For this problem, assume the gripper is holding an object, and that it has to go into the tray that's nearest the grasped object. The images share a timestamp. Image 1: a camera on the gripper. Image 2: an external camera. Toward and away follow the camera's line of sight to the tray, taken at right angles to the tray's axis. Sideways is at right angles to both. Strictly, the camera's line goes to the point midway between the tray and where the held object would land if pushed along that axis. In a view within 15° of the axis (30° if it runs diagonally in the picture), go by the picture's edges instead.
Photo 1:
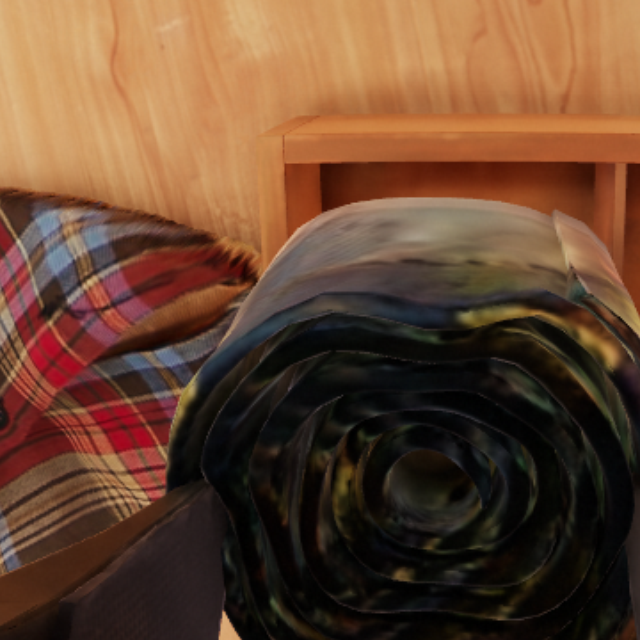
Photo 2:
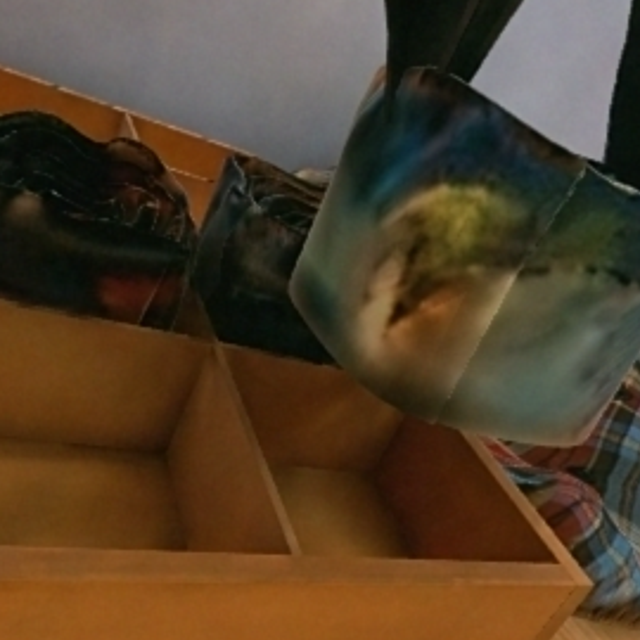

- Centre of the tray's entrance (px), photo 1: x=450, y=321
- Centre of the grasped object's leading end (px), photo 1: x=444, y=374
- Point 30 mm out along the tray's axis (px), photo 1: x=444, y=365
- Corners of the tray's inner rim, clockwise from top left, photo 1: x=283, y=161, x=617, y=161, x=602, y=466, x=304, y=463
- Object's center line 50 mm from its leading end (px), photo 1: x=433, y=501
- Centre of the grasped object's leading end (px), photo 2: x=432, y=352
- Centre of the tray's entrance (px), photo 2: x=379, y=448
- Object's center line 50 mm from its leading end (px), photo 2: x=518, y=182
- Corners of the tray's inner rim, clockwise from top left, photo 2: x=220, y=345, x=423, y=384, x=561, y=566, x=303, y=558
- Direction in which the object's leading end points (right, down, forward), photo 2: [-0.38, 0.87, 0.32]
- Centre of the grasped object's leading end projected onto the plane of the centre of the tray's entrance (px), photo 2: x=377, y=446
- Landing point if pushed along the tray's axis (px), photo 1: x=451, y=324

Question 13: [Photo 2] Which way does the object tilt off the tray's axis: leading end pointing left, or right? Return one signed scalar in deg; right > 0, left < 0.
+3

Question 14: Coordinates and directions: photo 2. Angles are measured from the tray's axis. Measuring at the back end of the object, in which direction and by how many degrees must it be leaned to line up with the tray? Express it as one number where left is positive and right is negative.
-3°

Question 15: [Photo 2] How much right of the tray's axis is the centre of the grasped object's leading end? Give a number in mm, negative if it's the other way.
-0.7

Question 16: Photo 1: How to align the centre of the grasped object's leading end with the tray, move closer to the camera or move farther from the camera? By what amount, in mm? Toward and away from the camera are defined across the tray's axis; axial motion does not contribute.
Closer, 0.6 mm
